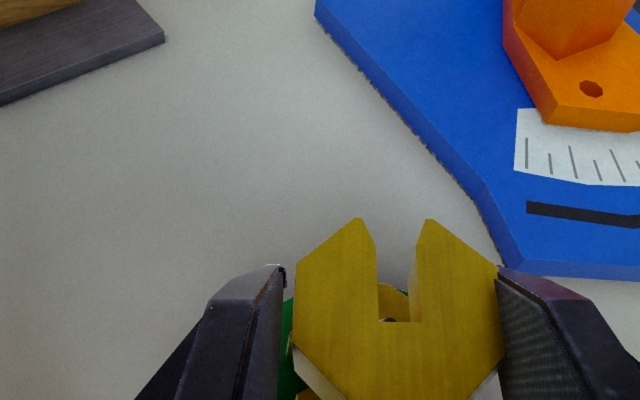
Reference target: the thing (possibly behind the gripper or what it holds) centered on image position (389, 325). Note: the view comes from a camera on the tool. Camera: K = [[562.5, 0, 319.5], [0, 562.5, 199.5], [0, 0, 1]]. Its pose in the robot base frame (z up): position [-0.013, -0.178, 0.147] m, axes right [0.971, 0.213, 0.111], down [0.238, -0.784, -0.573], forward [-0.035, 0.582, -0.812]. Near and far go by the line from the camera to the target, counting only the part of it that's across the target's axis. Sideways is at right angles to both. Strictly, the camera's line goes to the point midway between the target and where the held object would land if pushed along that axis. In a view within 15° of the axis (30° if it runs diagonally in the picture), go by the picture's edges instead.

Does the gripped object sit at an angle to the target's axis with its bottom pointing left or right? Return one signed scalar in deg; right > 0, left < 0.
7.4
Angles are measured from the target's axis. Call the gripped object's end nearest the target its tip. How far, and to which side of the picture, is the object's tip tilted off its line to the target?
7.4° to the right
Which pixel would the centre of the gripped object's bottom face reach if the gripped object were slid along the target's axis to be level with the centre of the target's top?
(387, 343)
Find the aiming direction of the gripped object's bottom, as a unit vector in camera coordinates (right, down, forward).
[0.01, 0.61, 0.79]
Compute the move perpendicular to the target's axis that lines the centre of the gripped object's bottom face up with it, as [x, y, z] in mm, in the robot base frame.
[-0.1, 3.8, 0.0]
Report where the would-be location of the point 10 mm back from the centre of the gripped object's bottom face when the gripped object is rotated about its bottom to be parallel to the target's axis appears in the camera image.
(404, 313)
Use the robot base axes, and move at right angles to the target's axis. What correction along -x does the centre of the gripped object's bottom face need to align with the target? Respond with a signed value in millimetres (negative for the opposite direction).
0
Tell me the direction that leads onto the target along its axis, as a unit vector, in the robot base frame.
[0.00, 0.00, -1.00]
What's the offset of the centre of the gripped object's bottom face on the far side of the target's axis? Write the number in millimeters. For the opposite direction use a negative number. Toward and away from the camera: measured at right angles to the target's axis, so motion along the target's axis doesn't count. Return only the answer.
-4
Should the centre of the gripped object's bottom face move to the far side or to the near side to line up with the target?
far side
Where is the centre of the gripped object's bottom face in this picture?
(392, 335)
